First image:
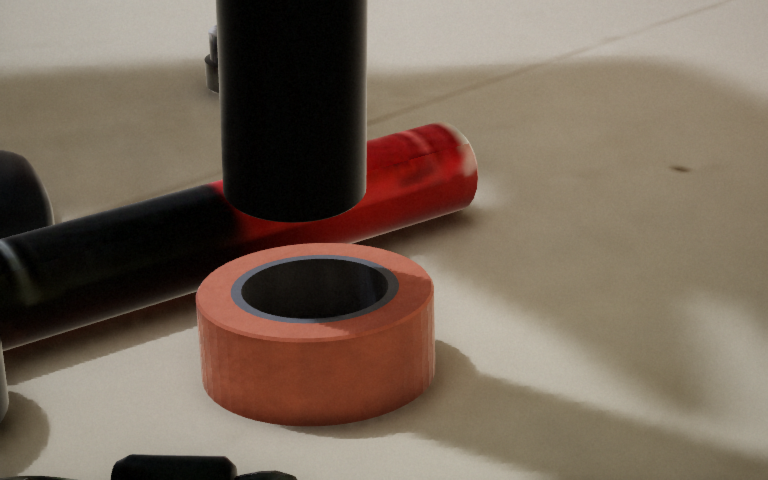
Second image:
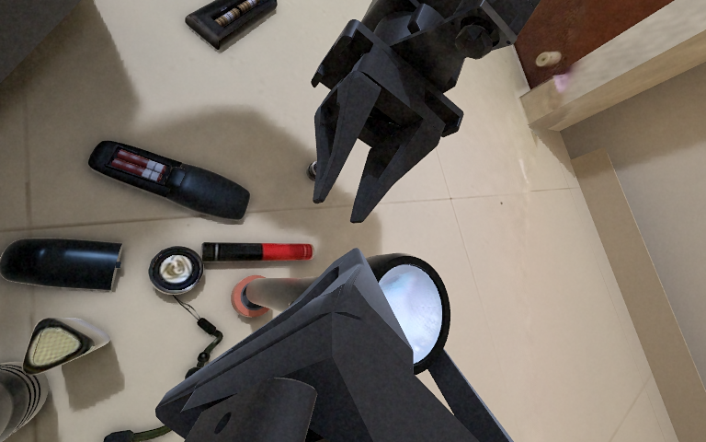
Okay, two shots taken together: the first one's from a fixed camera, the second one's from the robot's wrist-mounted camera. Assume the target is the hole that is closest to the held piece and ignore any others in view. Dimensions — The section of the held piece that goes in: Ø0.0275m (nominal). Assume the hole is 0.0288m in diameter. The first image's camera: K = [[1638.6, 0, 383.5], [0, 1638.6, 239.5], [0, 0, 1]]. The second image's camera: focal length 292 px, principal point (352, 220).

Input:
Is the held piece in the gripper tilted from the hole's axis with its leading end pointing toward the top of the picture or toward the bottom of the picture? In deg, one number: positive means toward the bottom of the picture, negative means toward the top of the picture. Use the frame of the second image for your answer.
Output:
-6
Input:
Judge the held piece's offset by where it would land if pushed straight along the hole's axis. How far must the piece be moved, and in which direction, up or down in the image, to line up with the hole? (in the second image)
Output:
4 mm down
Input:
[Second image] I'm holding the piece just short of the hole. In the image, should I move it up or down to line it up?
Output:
down
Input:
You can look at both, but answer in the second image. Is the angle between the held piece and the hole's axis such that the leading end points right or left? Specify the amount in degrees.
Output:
1 deg right
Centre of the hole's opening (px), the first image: (314, 287)
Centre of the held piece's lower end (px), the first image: (294, 190)
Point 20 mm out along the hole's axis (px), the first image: (310, 192)
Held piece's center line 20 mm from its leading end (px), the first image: (293, 95)
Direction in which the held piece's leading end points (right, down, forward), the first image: [-0.01, 0.88, 0.48]
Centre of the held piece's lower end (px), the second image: (258, 290)
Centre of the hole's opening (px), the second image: (255, 295)
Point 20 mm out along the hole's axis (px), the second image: (260, 294)
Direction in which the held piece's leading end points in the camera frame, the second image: [-0.51, 0.17, 0.85]
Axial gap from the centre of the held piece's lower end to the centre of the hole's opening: 20 mm
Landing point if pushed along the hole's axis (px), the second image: (254, 292)
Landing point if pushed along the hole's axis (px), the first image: (299, 283)
